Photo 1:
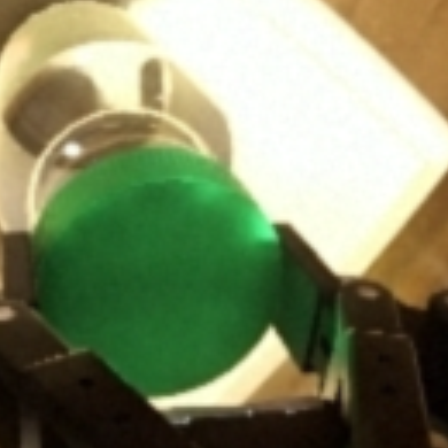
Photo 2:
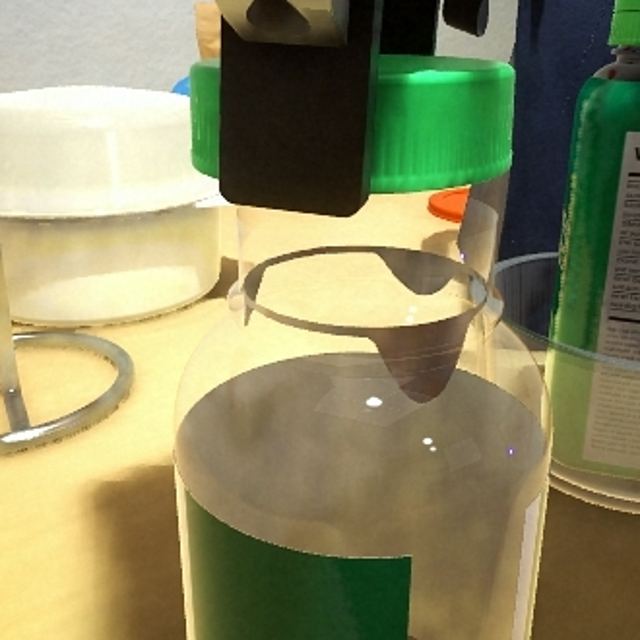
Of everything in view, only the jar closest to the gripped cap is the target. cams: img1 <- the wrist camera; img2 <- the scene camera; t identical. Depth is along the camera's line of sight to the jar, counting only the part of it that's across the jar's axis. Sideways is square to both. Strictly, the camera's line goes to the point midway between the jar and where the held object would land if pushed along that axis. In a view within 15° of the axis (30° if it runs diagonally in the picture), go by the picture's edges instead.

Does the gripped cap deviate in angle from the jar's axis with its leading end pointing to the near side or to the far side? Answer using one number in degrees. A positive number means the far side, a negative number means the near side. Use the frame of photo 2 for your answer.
1
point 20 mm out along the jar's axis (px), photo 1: (139, 239)
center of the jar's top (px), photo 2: (364, 290)
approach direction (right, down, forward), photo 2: [-0.01, 0.95, 0.32]
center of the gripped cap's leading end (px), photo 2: (351, 158)
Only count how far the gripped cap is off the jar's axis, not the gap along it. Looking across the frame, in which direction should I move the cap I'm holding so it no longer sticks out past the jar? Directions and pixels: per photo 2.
To the right.
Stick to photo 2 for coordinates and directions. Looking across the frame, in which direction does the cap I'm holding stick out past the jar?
To the left.
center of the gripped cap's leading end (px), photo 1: (149, 262)
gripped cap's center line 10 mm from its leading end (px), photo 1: (157, 283)
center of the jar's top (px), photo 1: (127, 206)
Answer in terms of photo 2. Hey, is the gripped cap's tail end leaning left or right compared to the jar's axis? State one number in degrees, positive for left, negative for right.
0
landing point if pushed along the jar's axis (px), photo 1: (132, 216)
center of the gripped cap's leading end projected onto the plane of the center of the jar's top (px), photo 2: (349, 291)
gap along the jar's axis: 27 mm
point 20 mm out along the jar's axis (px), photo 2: (367, 193)
